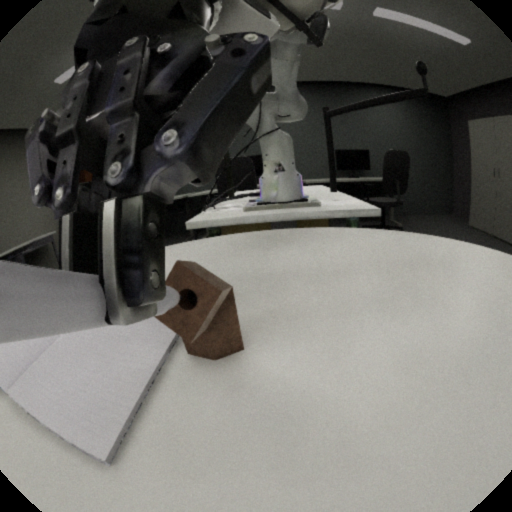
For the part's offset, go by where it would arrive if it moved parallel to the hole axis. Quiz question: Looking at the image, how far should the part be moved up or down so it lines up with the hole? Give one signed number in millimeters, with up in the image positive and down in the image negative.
-3.0 mm
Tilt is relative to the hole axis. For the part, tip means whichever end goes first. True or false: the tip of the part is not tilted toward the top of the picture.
True
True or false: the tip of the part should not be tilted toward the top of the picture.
False
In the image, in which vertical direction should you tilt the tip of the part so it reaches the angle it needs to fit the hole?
Up
